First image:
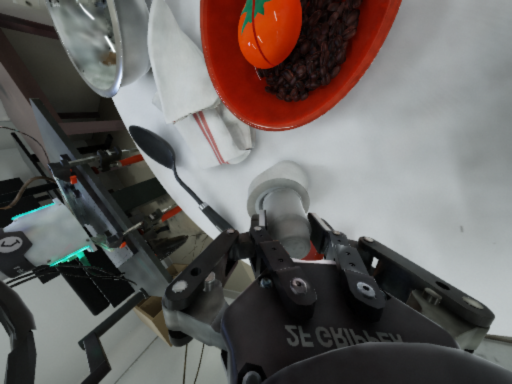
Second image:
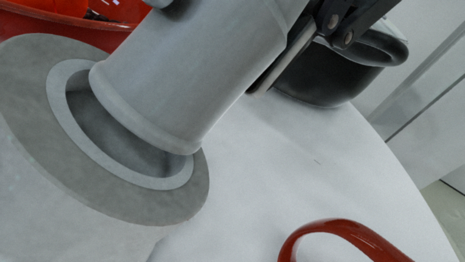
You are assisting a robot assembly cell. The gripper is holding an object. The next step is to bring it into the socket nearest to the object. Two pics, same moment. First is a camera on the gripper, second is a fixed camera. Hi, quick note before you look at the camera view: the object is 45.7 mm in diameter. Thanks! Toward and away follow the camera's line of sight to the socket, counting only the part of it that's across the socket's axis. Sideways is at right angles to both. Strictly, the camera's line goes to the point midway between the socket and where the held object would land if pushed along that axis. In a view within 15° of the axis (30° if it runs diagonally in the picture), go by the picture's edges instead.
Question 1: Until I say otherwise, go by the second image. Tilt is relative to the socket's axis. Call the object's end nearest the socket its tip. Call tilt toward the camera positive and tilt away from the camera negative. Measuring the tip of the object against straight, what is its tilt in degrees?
+4°
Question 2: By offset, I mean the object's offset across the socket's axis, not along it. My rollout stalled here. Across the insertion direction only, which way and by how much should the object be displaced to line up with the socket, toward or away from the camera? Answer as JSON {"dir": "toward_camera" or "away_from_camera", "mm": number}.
{"dir": "toward_camera", "mm": 6.3}
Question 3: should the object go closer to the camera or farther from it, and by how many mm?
closer to the camera, 6.3 mm
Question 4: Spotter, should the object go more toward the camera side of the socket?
Yes
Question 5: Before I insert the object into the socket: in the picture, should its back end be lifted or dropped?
Dropped
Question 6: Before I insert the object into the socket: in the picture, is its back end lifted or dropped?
Lifted
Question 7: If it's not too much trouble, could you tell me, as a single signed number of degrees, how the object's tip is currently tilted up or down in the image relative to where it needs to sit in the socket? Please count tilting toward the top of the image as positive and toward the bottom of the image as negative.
-6°
